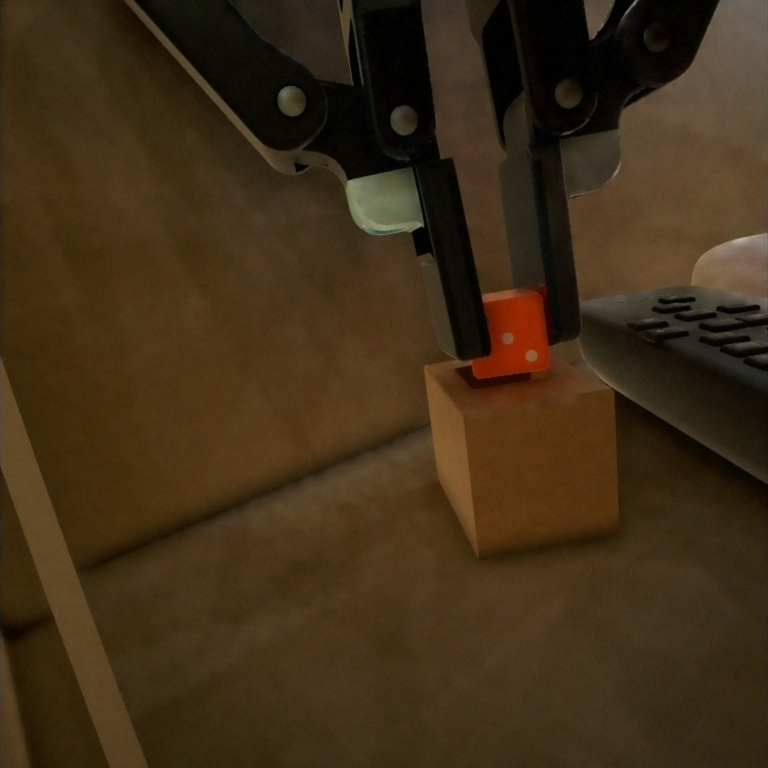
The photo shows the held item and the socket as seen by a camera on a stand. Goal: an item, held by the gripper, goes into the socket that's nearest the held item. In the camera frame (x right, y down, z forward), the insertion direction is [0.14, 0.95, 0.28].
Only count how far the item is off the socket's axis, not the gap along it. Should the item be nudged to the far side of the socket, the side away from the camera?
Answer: Yes
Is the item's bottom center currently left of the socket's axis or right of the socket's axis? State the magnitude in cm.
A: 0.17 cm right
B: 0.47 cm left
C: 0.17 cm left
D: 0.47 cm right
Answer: A
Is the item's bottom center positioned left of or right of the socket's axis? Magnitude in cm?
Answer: right, 0.17 cm
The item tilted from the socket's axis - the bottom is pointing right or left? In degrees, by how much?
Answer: right, 3 degrees
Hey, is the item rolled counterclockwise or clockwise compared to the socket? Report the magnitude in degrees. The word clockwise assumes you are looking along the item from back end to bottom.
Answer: clockwise, 14 degrees
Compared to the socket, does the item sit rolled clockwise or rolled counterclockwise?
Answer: clockwise
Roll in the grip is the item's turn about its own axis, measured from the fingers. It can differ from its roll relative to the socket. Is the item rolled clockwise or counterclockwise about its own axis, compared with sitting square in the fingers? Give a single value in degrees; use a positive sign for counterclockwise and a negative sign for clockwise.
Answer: -13
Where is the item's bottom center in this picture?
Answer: (509, 367)
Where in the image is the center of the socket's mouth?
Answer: (502, 371)
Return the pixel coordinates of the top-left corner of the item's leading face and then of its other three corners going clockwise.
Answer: (473, 364), (542, 354), (551, 370), (474, 381)
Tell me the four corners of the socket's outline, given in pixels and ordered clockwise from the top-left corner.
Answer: (452, 368), (527, 355), (558, 375), (473, 389)
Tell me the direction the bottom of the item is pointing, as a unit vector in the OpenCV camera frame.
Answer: [0.18, 0.96, 0.23]
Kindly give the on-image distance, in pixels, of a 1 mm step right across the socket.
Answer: 4.8
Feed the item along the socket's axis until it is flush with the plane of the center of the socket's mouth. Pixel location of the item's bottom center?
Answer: (510, 372)
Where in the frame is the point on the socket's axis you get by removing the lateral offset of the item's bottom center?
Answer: (501, 366)
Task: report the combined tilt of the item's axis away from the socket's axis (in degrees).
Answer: 3 degrees
